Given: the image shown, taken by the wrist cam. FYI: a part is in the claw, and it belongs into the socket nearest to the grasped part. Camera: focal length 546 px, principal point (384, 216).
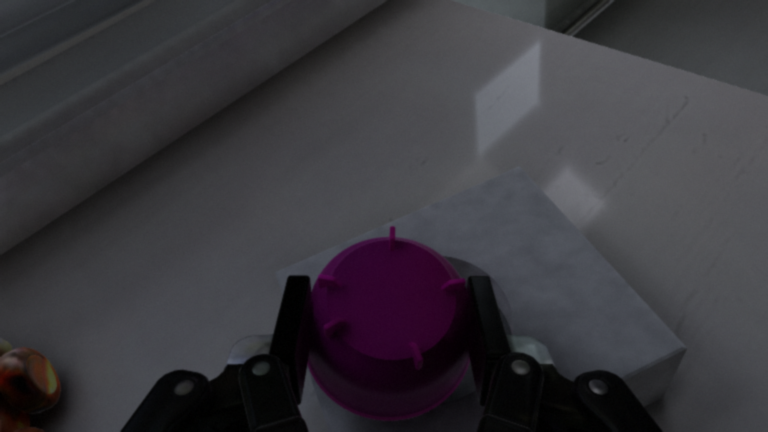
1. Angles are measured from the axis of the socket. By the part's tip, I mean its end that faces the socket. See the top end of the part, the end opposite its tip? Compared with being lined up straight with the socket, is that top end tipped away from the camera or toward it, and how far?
Toward the camera, 12 degrees.
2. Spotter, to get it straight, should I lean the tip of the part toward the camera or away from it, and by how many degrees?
Toward the camera, 12°
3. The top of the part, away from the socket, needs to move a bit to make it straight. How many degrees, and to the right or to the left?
9° to the left
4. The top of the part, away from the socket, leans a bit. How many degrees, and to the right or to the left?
9° to the right
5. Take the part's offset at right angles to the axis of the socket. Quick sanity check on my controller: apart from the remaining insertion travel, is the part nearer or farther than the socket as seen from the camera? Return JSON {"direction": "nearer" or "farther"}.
{"direction": "nearer"}
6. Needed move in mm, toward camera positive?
-8 mm
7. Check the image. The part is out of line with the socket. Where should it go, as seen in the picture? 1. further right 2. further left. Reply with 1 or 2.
1
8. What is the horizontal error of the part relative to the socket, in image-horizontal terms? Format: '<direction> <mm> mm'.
left 15 mm
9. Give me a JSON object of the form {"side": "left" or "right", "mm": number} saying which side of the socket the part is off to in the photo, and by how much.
{"side": "left", "mm": 15}
